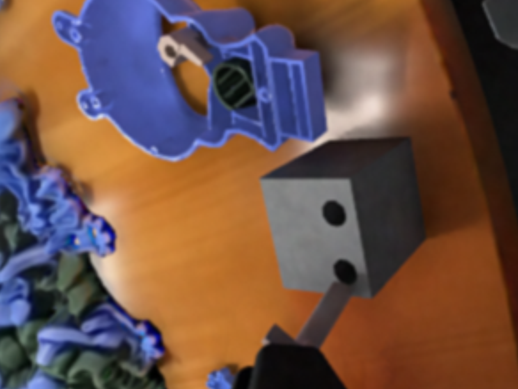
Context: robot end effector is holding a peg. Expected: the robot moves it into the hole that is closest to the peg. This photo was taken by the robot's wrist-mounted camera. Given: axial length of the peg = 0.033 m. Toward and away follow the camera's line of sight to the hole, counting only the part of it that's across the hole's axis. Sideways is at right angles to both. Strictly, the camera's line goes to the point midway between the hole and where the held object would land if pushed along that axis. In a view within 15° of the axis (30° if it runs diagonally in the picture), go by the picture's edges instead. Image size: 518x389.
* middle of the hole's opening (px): (345, 271)
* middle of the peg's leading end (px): (340, 291)
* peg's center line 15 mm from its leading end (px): (317, 327)
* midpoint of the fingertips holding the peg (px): (276, 358)
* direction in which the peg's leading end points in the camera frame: [0.38, -0.38, 0.85]
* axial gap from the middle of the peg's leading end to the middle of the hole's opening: 3 mm
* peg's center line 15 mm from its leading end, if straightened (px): (310, 320)

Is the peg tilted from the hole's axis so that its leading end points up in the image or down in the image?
up

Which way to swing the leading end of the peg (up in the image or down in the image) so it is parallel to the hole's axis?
down

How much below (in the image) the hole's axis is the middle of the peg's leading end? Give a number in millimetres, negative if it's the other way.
3

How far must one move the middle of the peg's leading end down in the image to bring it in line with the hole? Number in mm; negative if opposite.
-3

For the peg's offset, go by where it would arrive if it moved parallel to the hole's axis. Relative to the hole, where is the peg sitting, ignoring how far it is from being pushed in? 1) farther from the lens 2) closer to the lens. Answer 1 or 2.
1
